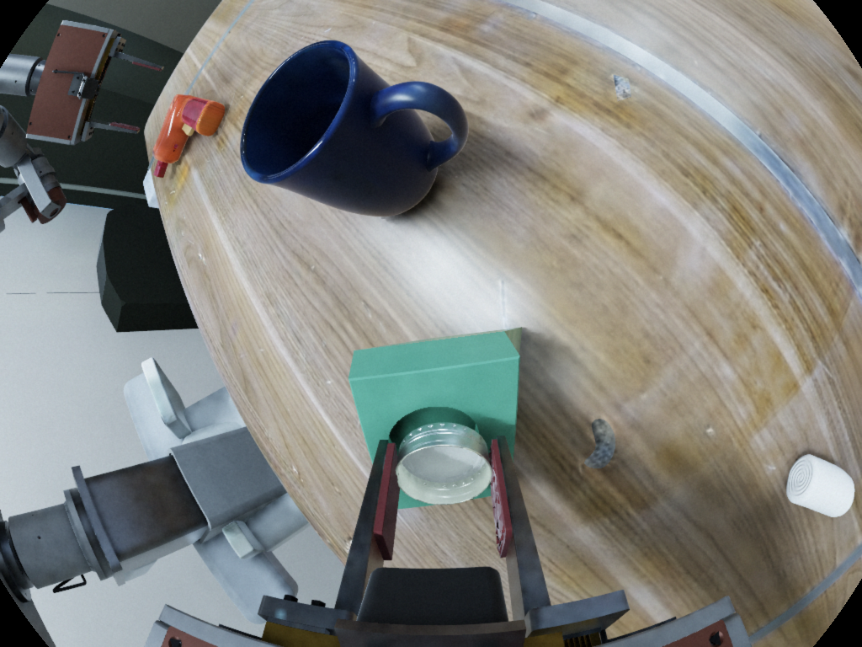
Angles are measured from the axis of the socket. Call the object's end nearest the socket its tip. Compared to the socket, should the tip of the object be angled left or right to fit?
Left.

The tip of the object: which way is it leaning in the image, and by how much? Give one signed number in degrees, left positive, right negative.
-7°

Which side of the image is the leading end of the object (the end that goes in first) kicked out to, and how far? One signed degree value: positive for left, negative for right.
-7°

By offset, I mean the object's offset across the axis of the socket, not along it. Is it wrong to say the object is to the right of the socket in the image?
No

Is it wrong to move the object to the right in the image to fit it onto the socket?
Yes
